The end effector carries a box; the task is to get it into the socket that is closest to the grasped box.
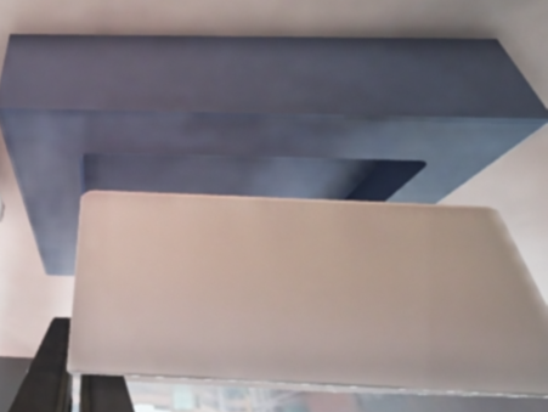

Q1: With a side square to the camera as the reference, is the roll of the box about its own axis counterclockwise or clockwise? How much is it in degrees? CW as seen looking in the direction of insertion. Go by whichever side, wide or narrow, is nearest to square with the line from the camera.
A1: Clockwise, 18°

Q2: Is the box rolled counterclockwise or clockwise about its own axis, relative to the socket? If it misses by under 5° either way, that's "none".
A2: none

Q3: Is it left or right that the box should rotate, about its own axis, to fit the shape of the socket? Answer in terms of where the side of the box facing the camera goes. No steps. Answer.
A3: Left

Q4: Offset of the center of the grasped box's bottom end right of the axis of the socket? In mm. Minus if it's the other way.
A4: 3

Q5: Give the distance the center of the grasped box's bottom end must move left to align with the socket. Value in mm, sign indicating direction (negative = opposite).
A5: 3

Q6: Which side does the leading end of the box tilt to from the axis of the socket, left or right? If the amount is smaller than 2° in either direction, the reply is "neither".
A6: neither

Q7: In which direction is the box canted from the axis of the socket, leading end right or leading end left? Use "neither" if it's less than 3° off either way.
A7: neither

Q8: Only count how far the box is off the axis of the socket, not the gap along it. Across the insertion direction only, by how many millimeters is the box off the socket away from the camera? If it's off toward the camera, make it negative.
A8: -17 mm

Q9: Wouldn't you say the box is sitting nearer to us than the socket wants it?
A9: Yes

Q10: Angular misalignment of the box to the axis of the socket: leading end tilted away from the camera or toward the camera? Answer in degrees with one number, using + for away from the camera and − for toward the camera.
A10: -6

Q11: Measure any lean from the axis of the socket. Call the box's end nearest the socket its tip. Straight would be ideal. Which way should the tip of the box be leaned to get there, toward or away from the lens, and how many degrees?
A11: Away from the lens, 6°
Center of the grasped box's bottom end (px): (230, 251)
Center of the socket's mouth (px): (214, 226)
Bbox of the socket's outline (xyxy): [78, 151, 432, 274]
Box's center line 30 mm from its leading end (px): (244, 372)
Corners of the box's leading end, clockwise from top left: (81, 188), (505, 205), (313, 287), (81, 276)
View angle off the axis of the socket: 67°
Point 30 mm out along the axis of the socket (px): (227, 322)
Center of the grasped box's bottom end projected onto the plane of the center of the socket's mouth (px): (222, 203)
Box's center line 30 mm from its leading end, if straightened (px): (247, 371)
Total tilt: 6°
